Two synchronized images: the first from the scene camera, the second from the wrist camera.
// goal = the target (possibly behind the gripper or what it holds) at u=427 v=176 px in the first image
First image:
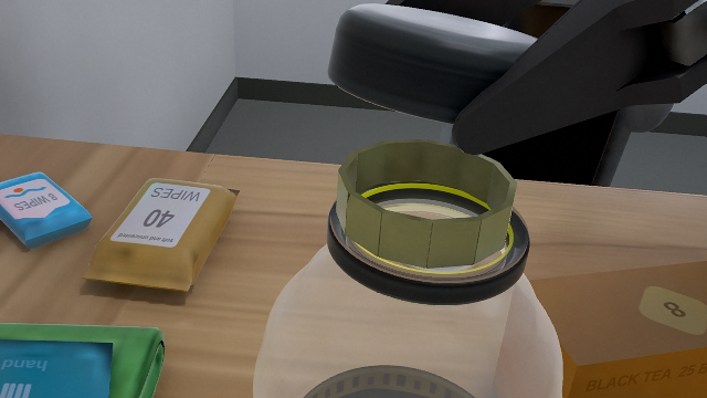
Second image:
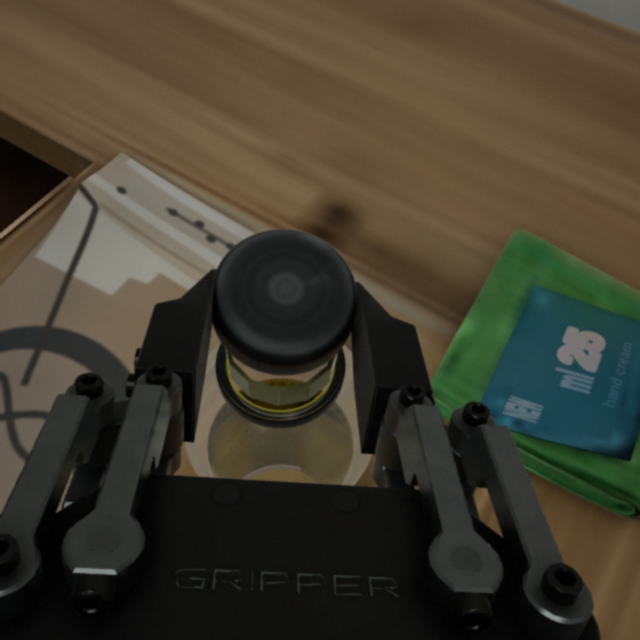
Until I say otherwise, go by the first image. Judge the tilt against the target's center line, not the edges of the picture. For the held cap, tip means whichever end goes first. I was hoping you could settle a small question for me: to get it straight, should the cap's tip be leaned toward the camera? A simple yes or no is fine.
No
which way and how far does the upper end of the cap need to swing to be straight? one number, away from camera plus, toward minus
-9°
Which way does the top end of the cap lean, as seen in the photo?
Right
